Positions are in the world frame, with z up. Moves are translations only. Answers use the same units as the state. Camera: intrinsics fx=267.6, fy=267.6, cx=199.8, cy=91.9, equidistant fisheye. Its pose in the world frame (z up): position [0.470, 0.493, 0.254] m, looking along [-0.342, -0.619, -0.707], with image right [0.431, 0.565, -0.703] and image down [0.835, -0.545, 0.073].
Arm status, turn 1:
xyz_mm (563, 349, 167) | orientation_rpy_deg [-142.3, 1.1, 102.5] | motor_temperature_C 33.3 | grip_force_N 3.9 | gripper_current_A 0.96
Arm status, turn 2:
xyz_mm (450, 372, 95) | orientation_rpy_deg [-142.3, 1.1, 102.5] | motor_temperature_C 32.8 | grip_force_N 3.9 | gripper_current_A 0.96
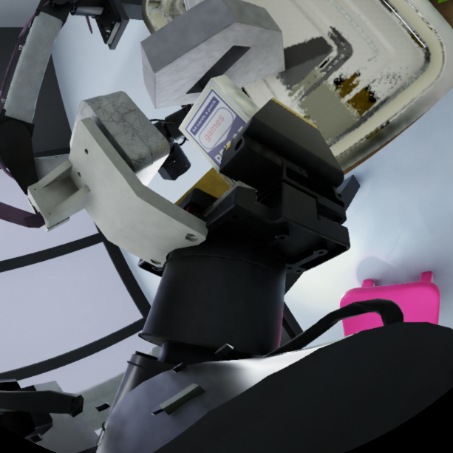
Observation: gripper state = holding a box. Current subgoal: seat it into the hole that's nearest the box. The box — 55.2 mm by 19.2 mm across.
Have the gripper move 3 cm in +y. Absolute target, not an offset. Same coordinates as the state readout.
(450, 402, 95)
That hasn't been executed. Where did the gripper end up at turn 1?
(563, 349, 167)
